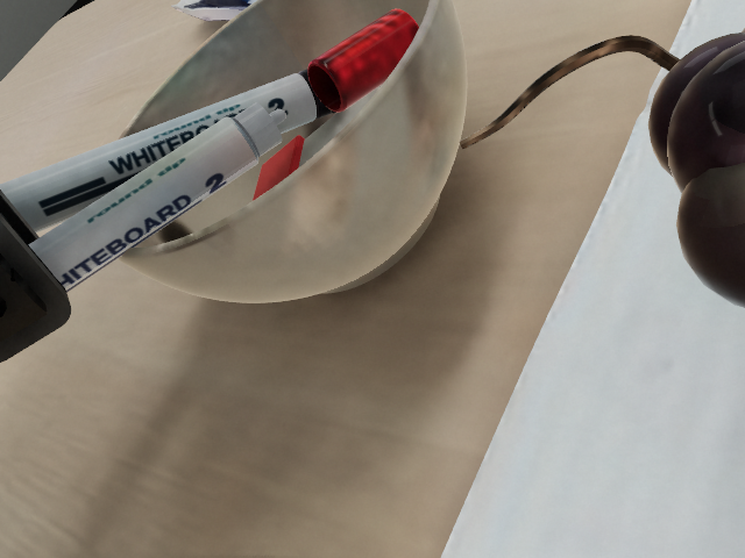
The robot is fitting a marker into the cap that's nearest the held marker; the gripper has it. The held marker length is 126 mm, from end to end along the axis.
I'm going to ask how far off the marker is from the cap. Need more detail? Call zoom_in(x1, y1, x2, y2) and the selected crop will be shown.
zoom_in(150, 0, 390, 240)
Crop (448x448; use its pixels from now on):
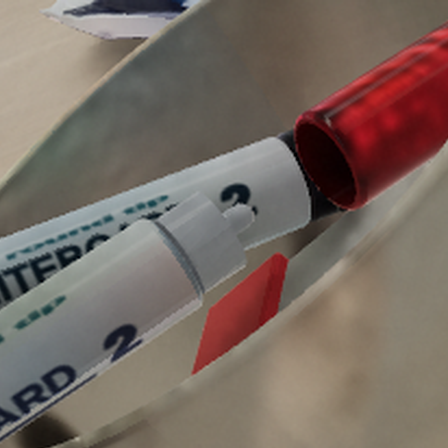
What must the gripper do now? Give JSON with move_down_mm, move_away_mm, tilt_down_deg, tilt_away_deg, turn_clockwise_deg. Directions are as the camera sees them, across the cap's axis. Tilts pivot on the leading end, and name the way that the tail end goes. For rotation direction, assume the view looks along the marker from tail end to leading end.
{"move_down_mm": 0.6, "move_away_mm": 0.1, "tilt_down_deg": 0, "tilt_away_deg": -7, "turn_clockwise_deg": 0}
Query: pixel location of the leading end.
(251,209)
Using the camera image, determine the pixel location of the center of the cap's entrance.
(326,165)
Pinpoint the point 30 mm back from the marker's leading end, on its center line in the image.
(65,332)
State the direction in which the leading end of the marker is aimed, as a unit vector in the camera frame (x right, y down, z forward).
[0.78, -0.59, 0.21]
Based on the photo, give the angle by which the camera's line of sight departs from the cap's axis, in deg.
64°
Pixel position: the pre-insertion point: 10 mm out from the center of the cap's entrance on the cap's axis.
(271,201)
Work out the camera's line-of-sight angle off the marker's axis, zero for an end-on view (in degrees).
76°
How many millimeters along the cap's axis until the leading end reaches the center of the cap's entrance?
13 mm
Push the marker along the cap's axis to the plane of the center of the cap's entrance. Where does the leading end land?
(324,161)
